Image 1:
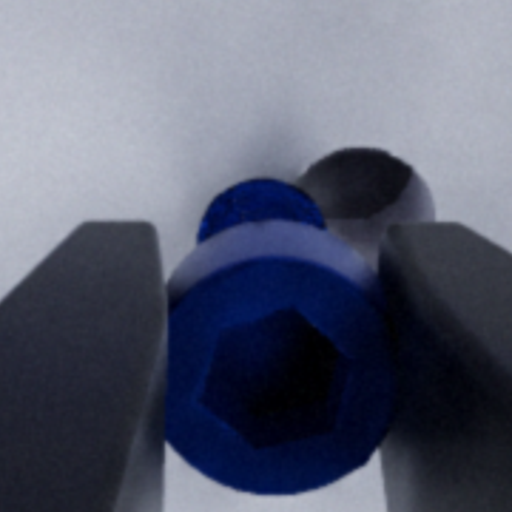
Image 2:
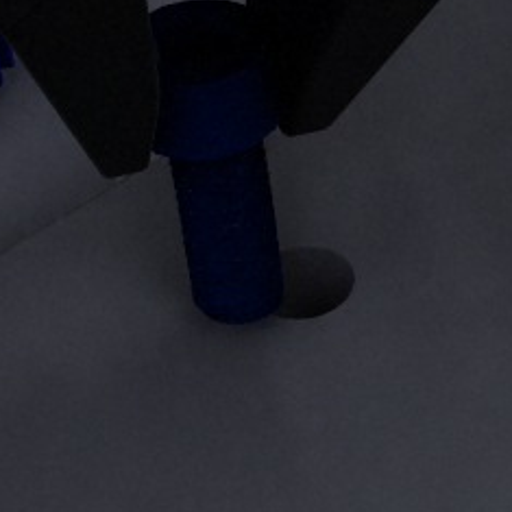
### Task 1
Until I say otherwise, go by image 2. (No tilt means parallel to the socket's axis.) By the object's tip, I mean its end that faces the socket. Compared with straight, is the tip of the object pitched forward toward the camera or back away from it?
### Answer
The tip is pitched forward toward the camera.
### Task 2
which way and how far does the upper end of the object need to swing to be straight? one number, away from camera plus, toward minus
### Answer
-4°
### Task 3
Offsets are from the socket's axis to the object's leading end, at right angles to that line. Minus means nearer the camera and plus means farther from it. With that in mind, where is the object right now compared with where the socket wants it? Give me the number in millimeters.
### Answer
-2.2 mm
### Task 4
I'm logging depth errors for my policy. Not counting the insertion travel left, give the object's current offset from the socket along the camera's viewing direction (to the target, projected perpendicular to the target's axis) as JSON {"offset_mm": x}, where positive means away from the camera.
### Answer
{"offset_mm": -2.2}
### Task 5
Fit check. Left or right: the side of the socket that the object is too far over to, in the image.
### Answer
Left
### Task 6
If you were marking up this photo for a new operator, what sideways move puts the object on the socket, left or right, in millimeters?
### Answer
Right, 5.8 mm
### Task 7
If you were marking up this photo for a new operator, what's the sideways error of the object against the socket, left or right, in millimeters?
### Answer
Left, 5.8 mm
